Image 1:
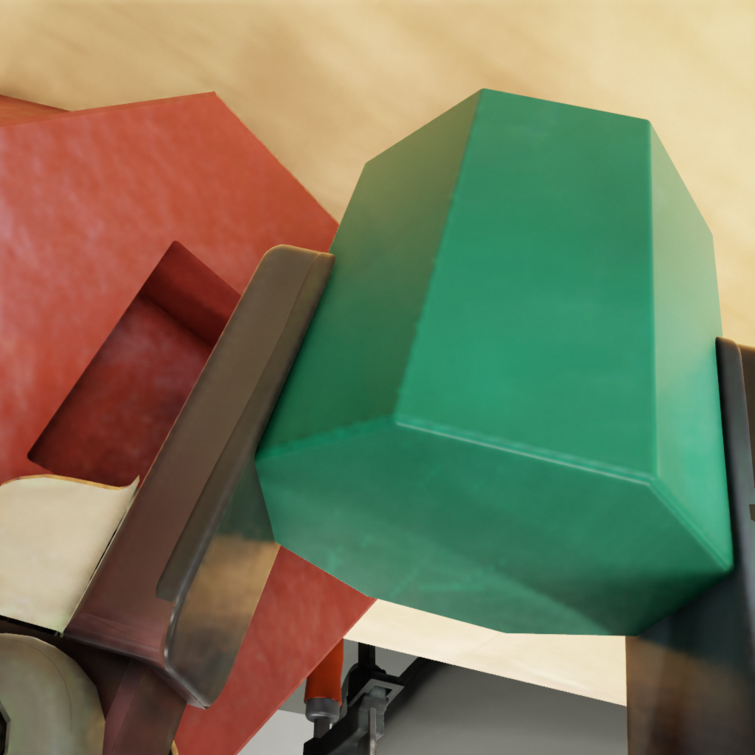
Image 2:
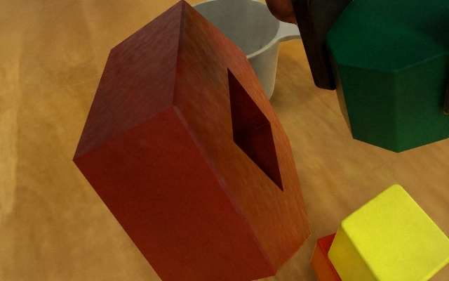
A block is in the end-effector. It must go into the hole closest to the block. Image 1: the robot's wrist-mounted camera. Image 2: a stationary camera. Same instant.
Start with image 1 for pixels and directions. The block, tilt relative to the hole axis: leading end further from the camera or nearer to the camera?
Nearer
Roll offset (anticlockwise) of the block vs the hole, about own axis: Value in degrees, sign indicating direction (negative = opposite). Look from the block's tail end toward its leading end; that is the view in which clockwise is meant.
0
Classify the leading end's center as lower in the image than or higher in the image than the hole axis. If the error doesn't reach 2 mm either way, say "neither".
Lower
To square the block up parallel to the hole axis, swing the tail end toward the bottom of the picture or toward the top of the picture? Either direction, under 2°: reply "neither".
Down
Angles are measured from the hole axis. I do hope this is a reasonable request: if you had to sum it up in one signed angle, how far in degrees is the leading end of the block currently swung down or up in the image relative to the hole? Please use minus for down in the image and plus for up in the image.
-6°
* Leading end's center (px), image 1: (362,414)
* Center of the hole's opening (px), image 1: (212,410)
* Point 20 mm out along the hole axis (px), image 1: (290,397)
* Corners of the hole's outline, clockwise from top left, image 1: (174,238), (338,379), (250,579), (24,457)
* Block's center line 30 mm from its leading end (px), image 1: (606,346)
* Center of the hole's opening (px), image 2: (255,129)
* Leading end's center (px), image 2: (339,90)
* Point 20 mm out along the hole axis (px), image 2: (303,109)
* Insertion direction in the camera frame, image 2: [-0.84, 0.37, 0.39]
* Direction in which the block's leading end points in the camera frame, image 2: [-0.90, 0.32, 0.29]
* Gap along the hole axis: 33.8 mm
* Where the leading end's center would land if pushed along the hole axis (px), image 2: (252,129)
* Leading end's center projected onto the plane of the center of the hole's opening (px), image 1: (213,432)
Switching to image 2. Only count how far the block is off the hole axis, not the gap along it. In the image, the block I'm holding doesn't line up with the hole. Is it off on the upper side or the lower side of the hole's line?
upper
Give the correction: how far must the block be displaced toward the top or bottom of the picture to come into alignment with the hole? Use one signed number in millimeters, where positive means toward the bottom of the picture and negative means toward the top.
+0.7 mm
